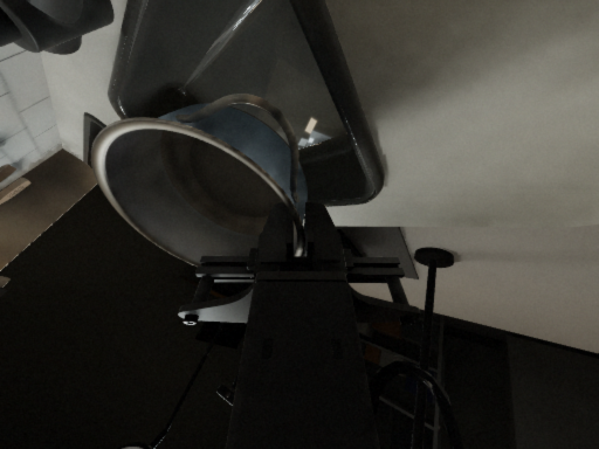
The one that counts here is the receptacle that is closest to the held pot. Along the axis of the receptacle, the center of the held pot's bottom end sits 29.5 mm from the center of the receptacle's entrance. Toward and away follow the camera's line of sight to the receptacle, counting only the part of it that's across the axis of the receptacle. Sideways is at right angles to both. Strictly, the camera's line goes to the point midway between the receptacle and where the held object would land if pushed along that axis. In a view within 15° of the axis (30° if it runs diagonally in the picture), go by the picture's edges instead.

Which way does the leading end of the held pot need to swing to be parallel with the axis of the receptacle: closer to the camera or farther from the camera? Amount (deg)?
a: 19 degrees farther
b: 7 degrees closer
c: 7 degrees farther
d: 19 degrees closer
d

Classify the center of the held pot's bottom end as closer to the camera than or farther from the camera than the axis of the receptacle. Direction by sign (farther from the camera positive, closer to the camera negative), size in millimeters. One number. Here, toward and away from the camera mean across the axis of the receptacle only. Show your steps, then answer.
Leading end at (240, 180), receptacle at (227, 150)
Gap along the axis ≈ 29.5 mm
Pushed straight in, it lands at (258, 155)
Its miss has a component of 16.6 px closer to the camera
Scale that way ≈ 0.64 px/mm
Offset = 16.6 / 0.64 = 25.9 mm
Final answer: -25.9

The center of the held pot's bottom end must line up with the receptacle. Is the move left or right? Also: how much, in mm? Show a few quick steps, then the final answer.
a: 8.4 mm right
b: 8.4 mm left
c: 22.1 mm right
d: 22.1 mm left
Leading end at (240, 180), receptacle at (227, 150)
Gap along the axis ≈ 29.5 mm
Pushed straight in, it lands at (258, 155)
Its miss has a component of 27.4 px right
Scale that way ≈ 1.24 px/mm
Offset = 27.4 / 1.24 = 22.1 mm
Final answer: d
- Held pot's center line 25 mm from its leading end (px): (226, 199)
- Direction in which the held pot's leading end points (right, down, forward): [0.19, -0.71, 0.68]
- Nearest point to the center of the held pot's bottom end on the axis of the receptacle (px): (208, 173)
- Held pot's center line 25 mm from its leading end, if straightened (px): (223, 204)
